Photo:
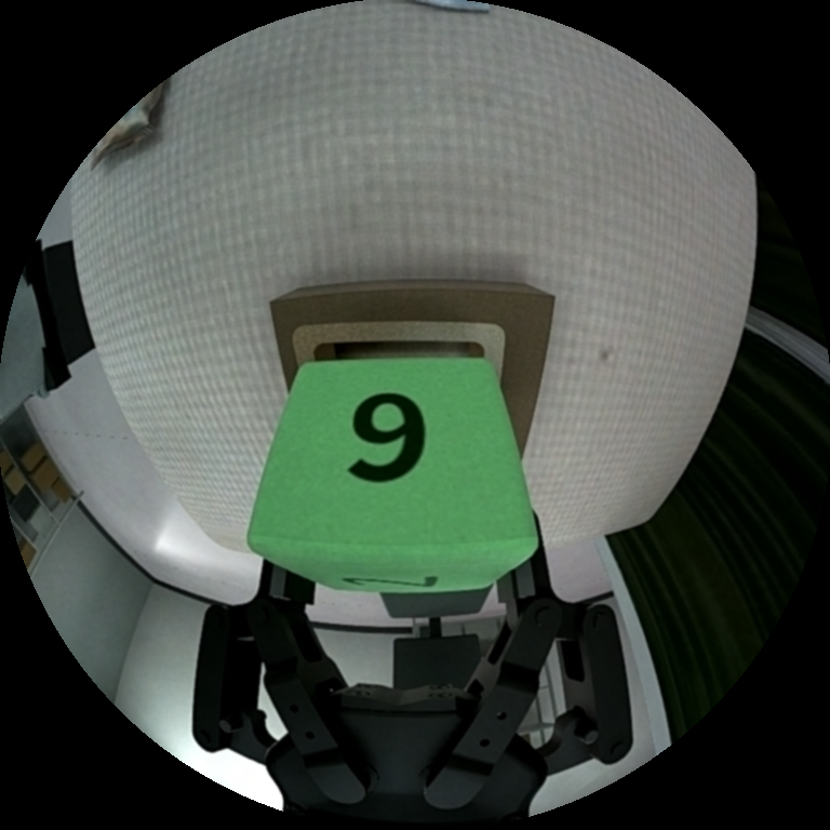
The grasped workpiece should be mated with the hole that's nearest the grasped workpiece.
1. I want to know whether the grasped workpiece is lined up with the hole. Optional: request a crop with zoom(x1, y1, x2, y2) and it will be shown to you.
zoom(150, 150, 650, 650)
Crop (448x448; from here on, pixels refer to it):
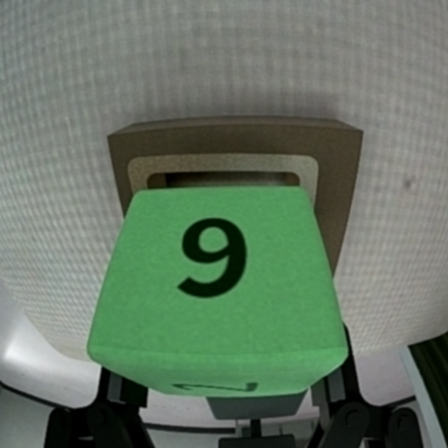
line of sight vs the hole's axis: 33 degrees

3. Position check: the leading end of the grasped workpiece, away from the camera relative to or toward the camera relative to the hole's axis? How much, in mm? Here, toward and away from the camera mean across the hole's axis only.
toward, 5.5 mm

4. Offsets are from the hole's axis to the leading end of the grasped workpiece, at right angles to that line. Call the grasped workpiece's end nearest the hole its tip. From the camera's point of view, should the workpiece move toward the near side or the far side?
Toward the far side.
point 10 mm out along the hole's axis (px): (225, 246)

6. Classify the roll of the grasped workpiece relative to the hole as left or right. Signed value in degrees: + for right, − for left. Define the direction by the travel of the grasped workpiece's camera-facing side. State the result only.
-1
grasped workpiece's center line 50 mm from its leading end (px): (224, 336)

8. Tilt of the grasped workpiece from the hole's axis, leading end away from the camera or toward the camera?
toward
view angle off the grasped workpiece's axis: 50 degrees
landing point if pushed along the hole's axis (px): (225, 227)
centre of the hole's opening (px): (226, 235)
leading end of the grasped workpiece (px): (225, 239)
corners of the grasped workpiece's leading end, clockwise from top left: (135, 189), (308, 181), (288, 274), (171, 277)

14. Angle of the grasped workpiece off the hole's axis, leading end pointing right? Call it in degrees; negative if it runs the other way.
-1
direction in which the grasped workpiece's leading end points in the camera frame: [-0.02, -0.76, 0.65]

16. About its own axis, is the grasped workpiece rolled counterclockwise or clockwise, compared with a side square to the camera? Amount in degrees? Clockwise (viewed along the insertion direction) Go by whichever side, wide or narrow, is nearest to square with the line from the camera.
counterclockwise, 5 degrees
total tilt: 16 degrees
